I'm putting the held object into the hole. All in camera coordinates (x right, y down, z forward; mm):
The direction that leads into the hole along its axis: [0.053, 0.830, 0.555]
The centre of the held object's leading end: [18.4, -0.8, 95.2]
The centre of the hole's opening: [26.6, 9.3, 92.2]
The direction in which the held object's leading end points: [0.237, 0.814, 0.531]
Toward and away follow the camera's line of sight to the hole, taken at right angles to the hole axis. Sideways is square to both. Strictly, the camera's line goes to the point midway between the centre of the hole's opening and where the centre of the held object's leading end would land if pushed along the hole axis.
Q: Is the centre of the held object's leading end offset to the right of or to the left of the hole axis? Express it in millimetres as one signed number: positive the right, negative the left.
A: -9.6
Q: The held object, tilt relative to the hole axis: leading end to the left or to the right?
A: Right
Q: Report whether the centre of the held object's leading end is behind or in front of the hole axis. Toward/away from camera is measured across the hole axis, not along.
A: Behind
